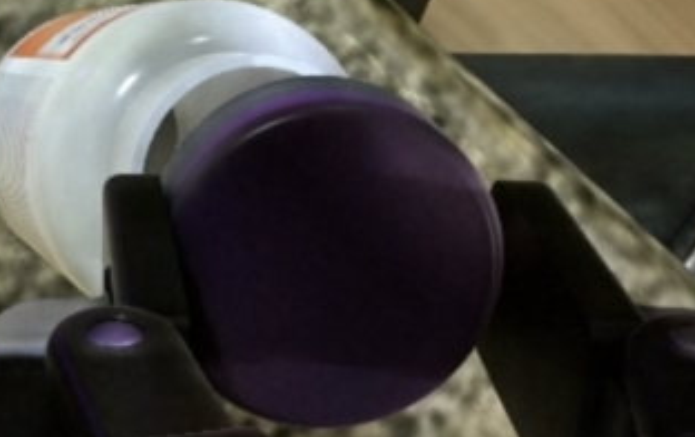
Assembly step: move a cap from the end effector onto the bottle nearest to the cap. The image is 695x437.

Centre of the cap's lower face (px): [310, 233]
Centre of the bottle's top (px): [257, 185]
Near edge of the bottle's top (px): [135, 144]
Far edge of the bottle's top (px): [375, 224]
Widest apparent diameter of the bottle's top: 263 px
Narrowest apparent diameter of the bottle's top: 249 px
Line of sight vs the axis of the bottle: 19°
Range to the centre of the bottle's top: 18.9 cm
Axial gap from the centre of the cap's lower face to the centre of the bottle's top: 13.6 mm
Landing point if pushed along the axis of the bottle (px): [274, 220]
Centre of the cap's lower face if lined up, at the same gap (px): [293, 195]
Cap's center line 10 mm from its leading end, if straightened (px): [340, 244]

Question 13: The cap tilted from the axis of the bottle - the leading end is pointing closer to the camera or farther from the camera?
Farther

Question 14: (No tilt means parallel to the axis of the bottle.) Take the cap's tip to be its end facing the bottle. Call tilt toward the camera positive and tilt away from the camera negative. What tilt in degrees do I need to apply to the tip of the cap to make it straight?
+5°

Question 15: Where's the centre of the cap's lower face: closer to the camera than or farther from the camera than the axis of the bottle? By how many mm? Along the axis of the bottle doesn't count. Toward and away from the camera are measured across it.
3.6 mm farther

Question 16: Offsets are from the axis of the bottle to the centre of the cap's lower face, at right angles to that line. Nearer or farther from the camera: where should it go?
nearer

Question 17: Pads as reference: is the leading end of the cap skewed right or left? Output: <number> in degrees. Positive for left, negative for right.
+1

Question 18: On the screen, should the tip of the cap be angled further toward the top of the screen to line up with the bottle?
No

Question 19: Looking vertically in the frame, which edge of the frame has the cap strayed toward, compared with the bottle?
The bottom edge

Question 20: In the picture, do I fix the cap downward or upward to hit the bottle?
Fix it upward in the picture.
